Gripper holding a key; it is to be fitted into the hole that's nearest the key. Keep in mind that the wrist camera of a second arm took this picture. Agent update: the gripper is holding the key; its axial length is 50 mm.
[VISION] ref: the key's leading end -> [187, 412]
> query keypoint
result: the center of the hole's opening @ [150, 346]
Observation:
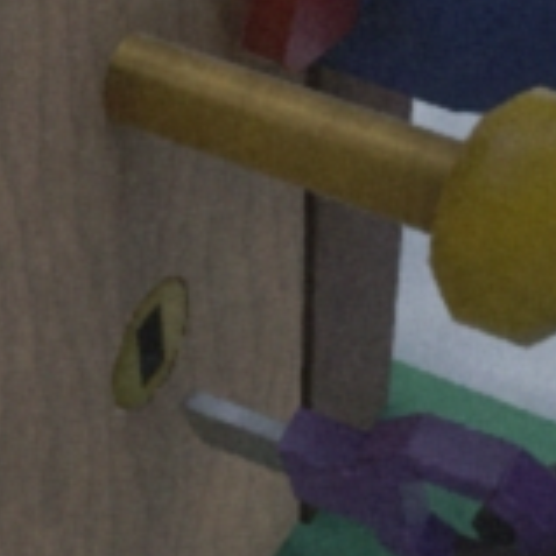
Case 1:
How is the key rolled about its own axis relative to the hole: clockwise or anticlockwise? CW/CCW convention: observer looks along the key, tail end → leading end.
anticlockwise
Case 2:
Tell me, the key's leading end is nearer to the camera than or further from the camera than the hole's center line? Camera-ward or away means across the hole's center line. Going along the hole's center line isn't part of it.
nearer
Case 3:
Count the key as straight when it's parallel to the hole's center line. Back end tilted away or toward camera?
toward
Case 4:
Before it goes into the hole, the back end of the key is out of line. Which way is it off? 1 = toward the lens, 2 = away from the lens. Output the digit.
1
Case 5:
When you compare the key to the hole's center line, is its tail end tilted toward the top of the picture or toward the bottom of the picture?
up
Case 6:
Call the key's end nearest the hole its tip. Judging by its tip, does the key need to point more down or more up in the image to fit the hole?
up
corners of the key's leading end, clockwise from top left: [184, 388], [198, 420], [189, 435], [175, 403]
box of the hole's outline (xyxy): [139, 305, 162, 382]
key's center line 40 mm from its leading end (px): [486, 524]
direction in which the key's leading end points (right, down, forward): [-0.88, -0.33, 0.35]
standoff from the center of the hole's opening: 10.7 mm
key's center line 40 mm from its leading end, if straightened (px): [483, 540]
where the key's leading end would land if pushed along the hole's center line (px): [113, 380]
